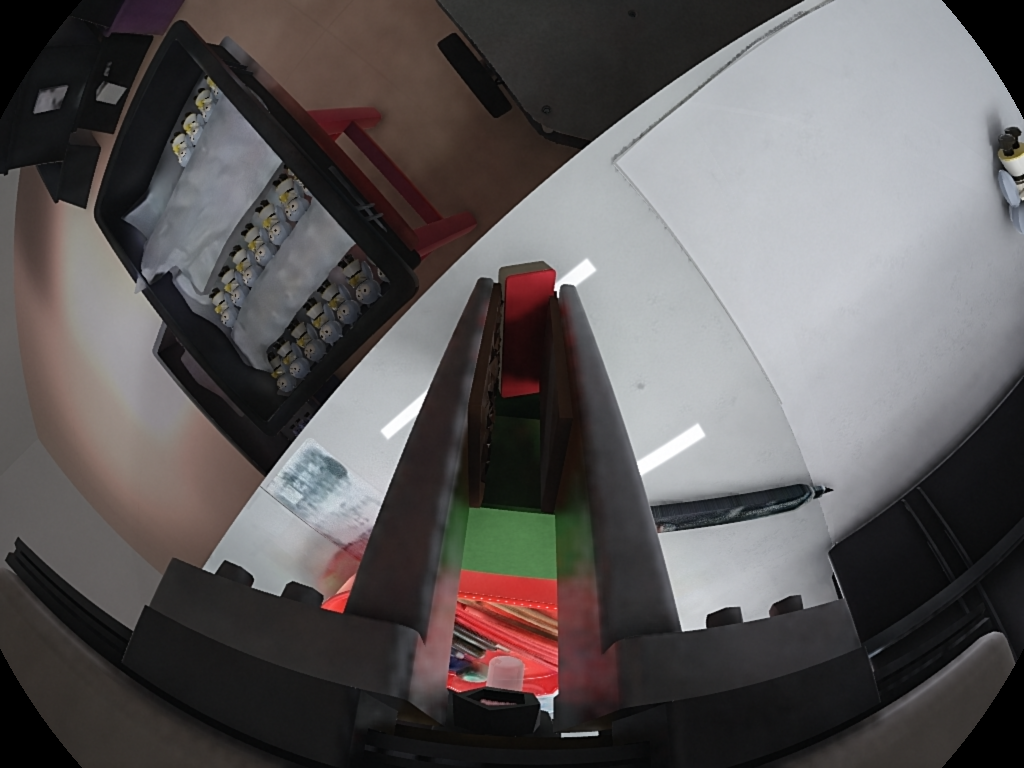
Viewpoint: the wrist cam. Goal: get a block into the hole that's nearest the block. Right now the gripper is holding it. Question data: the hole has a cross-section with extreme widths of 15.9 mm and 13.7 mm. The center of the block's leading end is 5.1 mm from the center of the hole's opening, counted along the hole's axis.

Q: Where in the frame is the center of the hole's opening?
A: x=516, y=403
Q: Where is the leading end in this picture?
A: x=517, y=387
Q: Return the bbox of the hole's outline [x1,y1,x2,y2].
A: [485, 388, 545, 420]
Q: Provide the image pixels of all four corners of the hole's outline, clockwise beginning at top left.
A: x=492, y=388, x=545, y=393, x=544, y=420, x=485, y=414
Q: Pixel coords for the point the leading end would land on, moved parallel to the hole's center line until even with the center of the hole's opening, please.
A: x=516, y=402
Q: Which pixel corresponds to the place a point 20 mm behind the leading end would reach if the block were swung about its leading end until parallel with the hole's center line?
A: x=521, y=319
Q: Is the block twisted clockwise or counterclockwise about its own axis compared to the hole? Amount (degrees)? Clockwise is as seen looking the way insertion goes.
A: counterclockwise, 19°
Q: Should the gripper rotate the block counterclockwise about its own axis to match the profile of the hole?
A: no
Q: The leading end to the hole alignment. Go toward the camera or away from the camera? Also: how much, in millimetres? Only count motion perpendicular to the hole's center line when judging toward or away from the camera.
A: toward, 0.2 mm
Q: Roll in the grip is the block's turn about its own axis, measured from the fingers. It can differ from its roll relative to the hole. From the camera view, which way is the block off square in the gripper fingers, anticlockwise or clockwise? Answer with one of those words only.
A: anticlockwise
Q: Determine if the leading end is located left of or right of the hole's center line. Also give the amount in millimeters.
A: left, 0.1 mm
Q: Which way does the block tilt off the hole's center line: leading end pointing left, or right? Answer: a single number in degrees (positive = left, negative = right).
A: 0
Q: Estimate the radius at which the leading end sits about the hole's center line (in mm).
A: 0.2 mm
